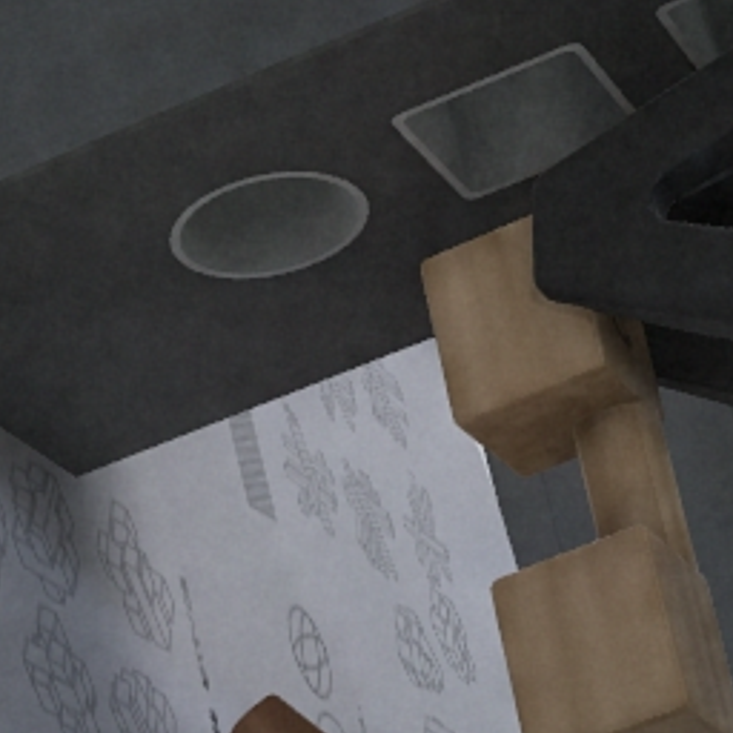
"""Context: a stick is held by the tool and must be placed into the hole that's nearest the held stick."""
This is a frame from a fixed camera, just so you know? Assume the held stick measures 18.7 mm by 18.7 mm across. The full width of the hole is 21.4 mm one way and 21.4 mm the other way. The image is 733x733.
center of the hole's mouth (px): (521, 123)
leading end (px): (523, 260)
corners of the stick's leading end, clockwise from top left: (415, 259), (563, 196), (629, 261), (485, 320)
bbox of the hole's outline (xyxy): [399, 48, 638, 194]
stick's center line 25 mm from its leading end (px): (568, 452)
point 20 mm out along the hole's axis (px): (559, 273)
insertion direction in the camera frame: [-0.21, -0.87, 0.45]
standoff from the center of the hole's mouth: 15 mm
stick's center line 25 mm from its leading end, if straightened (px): (571, 454)
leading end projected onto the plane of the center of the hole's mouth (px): (496, 152)
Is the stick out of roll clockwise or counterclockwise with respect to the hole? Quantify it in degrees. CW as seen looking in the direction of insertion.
2° counterclockwise
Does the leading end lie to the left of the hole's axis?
yes
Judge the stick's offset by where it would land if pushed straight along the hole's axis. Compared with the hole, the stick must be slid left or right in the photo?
Right
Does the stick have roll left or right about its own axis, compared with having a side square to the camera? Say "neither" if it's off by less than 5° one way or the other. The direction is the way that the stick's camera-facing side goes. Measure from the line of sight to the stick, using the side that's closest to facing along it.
left
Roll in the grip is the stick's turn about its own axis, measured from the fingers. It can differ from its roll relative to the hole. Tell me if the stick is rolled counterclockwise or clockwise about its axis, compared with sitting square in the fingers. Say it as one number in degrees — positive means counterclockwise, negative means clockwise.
6
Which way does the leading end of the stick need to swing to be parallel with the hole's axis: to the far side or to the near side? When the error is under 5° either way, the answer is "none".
none
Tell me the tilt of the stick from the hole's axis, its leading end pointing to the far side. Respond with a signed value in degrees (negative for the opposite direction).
1
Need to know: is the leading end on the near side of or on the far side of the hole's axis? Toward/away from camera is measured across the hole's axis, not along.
far side
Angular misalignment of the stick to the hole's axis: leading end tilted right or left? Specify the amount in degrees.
1° right
